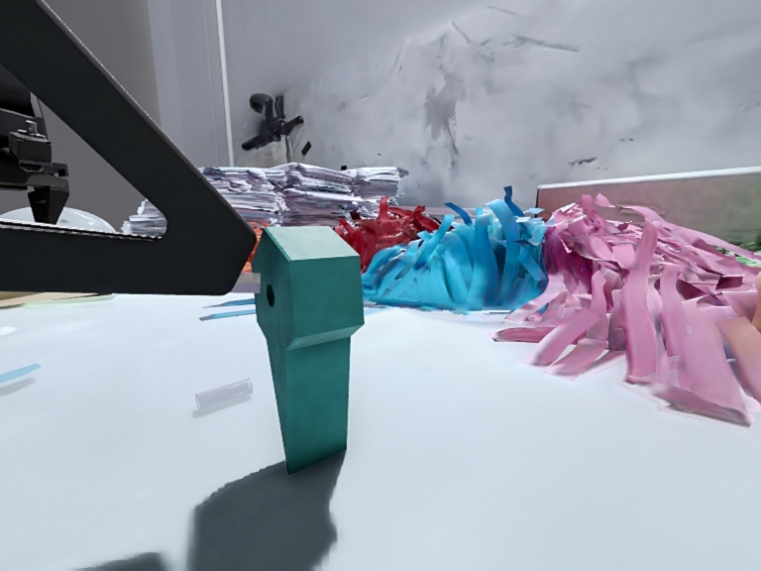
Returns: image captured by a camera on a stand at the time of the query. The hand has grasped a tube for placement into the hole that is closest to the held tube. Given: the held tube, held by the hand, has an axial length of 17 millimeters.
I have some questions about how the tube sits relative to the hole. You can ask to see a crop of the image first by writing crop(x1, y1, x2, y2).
crop(210, 240, 310, 340)
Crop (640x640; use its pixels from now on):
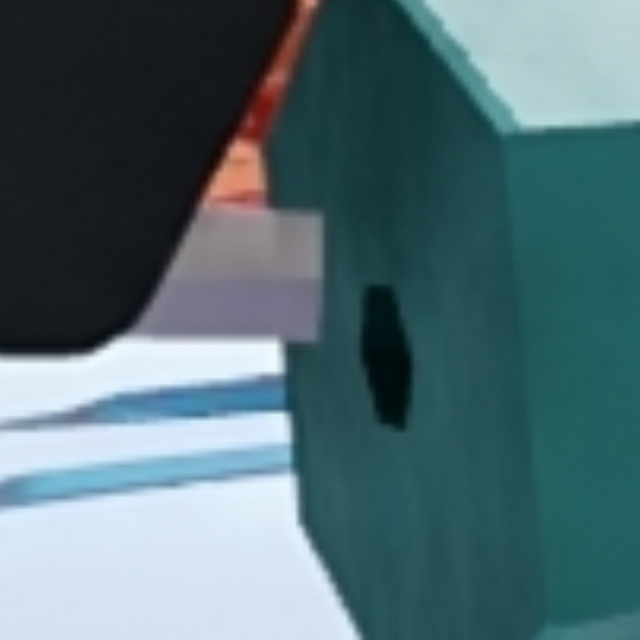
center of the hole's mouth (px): (385, 356)
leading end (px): (317, 275)
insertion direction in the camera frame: [0.81, -0.11, 0.58]
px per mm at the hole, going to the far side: 8.9
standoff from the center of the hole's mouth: 2.3 mm
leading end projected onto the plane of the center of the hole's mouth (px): (383, 268)
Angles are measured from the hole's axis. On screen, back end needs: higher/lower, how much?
Lower, 8°
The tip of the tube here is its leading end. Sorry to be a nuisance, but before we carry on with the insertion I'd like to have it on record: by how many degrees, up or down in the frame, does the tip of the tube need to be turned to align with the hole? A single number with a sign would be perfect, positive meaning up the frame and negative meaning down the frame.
+8°
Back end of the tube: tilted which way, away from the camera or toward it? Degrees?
Away from the camera, 12°
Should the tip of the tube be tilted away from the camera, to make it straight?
Yes
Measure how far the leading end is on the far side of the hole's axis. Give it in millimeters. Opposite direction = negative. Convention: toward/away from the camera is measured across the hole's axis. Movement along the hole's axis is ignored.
-1.0
